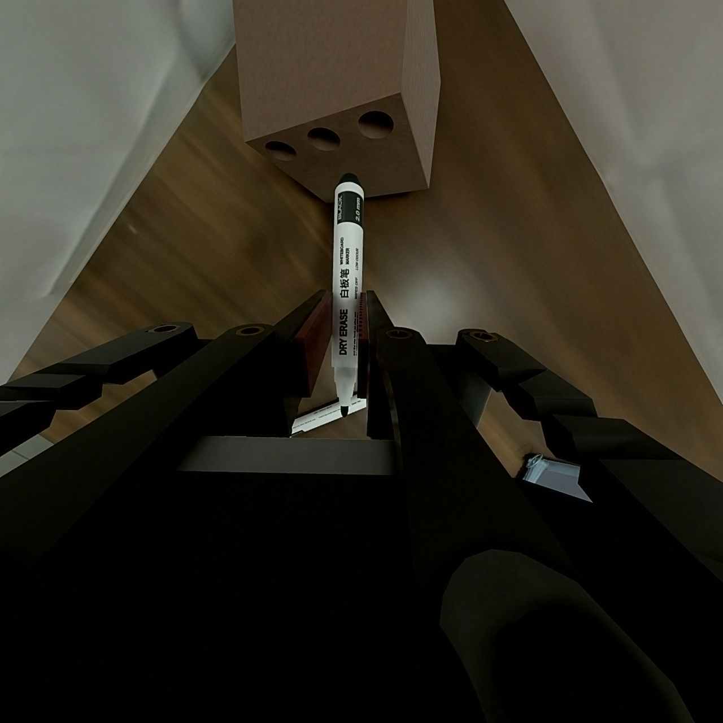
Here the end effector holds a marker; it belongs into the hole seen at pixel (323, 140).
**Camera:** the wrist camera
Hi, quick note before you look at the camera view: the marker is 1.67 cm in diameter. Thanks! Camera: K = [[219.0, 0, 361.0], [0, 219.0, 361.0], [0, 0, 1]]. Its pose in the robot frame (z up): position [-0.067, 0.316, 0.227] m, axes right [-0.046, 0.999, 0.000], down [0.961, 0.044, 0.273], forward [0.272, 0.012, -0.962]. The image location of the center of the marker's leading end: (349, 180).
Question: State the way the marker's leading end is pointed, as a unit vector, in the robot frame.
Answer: [-0.96, -0.02, -0.28]
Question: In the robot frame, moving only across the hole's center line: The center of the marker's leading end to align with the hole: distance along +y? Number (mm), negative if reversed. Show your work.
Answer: Move right ≈ -14.5 mm, along [0.00, 0.99, -0.11]
Move to the far side ≈ -4.3 mm, along [0.00, -0.11, -0.99]
y: -14.5 × 0.99 + -4.3 × -0.11 = -13.9 mm
=> -13.9
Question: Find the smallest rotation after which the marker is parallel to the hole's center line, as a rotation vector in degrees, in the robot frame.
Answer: [0, 16, -1]
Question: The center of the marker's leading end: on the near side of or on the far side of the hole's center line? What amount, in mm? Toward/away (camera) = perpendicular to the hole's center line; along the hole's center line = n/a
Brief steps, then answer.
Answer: Leading end at (349, 180), hole at (323, 140)
Gap along the axis ≈ 14.8 mm
Pushed straight in, it lands at (350, 148)
Its miss has a component of 5.3 px to the far side
Scale that way ≈ 1.22 px/mm
Offset = 5.3 / 1.22 = 4.3 mm
=> far side, 4.3 mm
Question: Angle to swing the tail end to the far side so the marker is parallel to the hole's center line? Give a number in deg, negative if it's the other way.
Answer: +16
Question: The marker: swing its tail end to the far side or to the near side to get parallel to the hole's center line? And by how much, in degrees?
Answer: far side, 16°
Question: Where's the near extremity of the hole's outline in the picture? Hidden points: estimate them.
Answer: (323, 127)
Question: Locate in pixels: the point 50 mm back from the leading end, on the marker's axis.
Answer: (347, 266)
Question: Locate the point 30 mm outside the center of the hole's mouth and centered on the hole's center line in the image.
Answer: (324, 204)
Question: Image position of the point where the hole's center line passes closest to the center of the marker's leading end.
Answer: (323, 173)
